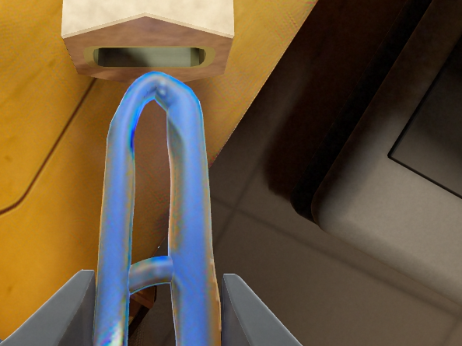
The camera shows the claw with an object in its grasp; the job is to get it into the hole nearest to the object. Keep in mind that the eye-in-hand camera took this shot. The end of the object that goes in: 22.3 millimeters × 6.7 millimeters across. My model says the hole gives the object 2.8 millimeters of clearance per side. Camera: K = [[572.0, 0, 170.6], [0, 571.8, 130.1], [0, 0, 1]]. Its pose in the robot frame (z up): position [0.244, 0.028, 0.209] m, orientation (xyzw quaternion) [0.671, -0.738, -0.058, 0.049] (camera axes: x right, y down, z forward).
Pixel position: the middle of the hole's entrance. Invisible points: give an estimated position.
[149, 57]
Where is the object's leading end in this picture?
[156, 75]
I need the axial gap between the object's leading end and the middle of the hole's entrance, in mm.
8.1
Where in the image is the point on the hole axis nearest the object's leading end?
[149, 88]
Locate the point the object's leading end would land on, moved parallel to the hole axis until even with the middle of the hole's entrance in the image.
[156, 42]
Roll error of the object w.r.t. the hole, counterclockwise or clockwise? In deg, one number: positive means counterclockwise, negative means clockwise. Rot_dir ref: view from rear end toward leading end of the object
-0.9
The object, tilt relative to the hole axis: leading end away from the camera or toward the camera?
Away
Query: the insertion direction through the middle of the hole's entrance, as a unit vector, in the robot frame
[0.91, -0.08, -0.41]
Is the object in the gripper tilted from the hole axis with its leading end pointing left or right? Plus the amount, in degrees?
0.4 degrees right
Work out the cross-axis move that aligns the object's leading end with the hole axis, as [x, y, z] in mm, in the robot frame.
[-3.4, 2.4, -8.0]
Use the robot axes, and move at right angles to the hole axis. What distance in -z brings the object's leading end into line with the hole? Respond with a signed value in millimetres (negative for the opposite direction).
+8.0
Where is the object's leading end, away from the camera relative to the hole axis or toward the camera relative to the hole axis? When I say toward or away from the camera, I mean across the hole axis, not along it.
Toward
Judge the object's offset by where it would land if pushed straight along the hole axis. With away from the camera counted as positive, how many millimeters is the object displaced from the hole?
-8.8 mm
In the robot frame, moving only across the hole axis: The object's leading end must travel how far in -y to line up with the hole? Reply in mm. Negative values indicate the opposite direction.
-2.4
